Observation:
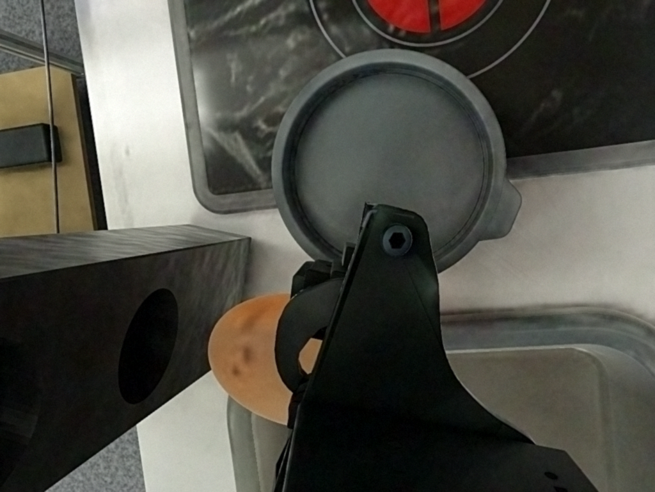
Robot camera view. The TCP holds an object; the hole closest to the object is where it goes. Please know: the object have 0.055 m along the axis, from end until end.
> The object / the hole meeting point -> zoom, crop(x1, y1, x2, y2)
crop(60, 170, 380, 490)
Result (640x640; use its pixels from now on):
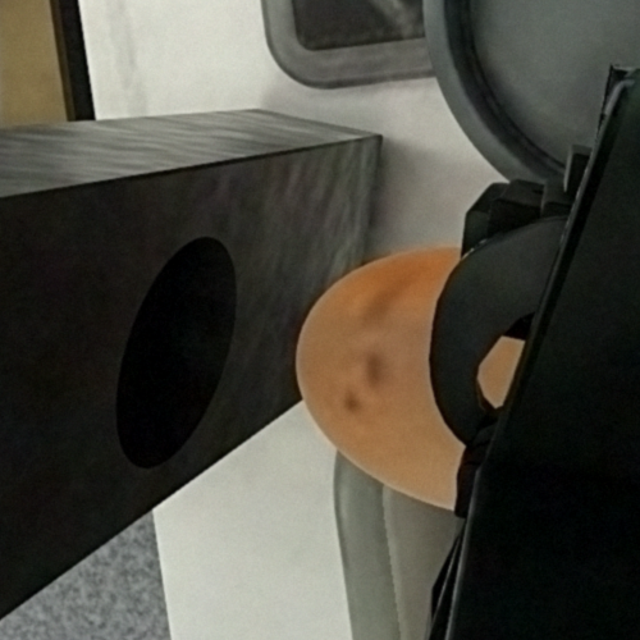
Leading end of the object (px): [299, 338]
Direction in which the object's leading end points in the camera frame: [-0.97, -0.22, -0.04]
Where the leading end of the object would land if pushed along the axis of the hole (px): [193, 312]
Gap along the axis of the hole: 16.5 mm

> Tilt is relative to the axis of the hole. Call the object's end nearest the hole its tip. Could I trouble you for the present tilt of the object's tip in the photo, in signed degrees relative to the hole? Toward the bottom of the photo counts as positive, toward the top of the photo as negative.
+2°

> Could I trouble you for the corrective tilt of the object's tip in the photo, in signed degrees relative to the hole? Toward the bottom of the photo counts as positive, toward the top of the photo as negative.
-2°
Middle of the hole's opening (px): [181, 351]
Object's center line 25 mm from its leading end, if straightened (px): [467, 380]

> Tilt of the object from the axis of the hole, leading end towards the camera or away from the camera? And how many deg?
Towards, 13 degrees

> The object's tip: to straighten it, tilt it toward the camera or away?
Away, by 13°.
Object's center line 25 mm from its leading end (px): [472, 376]
